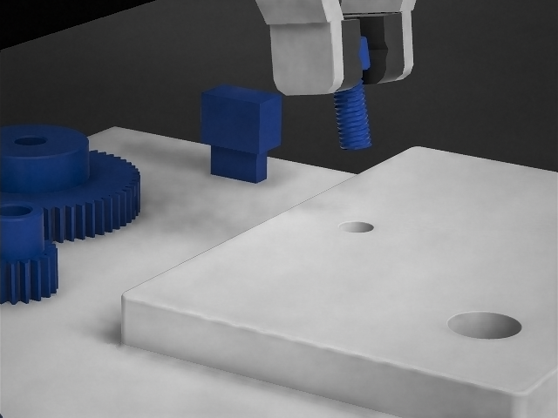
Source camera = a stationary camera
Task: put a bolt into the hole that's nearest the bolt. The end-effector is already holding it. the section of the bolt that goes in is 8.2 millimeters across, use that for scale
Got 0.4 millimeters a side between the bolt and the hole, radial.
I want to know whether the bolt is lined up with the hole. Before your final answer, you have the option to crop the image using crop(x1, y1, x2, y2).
crop(220, 50, 460, 290)
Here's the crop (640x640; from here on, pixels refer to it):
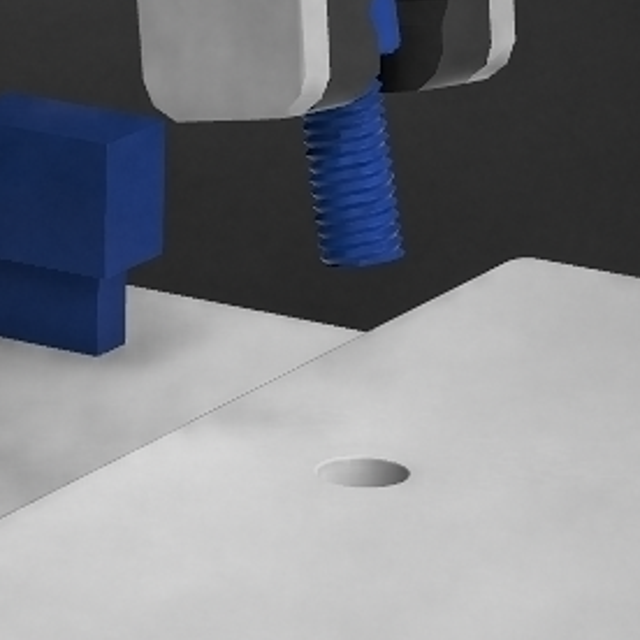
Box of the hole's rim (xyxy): [317, 456, 408, 486]
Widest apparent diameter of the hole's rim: 91 px
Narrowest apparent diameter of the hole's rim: 30 px
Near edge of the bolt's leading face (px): (361, 266)
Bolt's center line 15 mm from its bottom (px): (341, 107)
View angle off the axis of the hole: 71°

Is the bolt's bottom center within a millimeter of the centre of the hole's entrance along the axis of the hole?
No
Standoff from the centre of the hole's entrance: 21.7 mm
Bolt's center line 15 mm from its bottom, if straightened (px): (367, 109)
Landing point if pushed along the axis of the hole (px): (356, 470)

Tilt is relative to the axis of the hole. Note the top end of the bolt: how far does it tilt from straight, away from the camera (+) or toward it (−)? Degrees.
7°

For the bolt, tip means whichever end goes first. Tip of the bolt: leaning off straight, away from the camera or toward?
Toward

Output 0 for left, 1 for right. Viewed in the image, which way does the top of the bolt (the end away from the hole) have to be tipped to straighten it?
1

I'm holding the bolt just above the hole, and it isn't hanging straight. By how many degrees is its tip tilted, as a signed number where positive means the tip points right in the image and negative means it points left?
10°

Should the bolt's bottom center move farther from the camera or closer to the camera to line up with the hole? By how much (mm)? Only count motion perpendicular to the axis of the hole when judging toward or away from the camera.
Closer, 0.1 mm

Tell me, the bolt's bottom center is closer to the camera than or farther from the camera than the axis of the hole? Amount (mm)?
Farther, 0.1 mm
